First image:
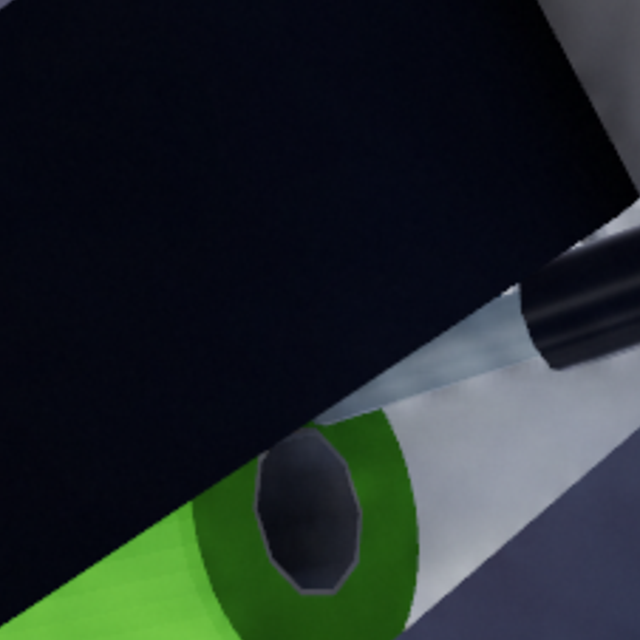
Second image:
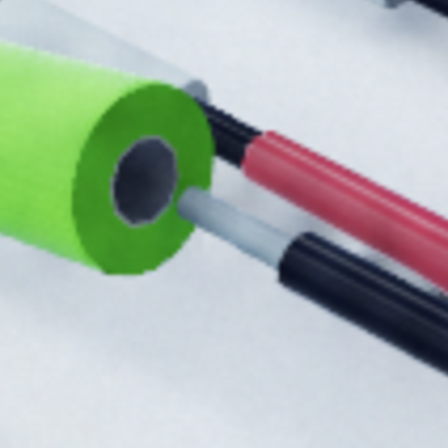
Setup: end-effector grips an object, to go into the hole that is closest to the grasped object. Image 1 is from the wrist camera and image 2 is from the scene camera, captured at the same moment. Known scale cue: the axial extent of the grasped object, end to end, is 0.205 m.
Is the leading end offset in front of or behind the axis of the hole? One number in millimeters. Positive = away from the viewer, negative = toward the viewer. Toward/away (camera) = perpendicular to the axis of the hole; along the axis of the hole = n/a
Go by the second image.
4.2

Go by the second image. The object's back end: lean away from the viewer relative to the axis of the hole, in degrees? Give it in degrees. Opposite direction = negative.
6

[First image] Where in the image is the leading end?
(315, 396)

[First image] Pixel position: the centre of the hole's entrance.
(308, 510)

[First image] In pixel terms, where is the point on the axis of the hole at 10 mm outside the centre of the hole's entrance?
(526, 462)

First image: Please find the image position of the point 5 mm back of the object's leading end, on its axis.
(429, 357)

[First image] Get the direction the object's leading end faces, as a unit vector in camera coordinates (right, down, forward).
[-0.86, 0.33, 0.39]

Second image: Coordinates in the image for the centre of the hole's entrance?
(145, 181)

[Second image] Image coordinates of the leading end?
(188, 202)

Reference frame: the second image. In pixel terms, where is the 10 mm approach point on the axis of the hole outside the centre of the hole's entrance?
(253, 215)

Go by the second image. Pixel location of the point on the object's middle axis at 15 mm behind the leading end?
(356, 291)

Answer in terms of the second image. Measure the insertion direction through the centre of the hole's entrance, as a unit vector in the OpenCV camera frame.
[-0.65, -0.30, 0.70]

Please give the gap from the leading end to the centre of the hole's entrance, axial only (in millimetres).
0.5 mm

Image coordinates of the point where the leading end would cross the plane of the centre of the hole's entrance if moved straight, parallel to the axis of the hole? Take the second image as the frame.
(183, 200)

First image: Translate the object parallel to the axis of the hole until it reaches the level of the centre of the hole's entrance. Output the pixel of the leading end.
(304, 398)

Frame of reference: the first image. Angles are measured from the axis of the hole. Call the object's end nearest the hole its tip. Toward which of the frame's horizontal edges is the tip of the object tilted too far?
Toward the bottom edge

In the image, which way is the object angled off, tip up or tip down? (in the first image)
Tip down
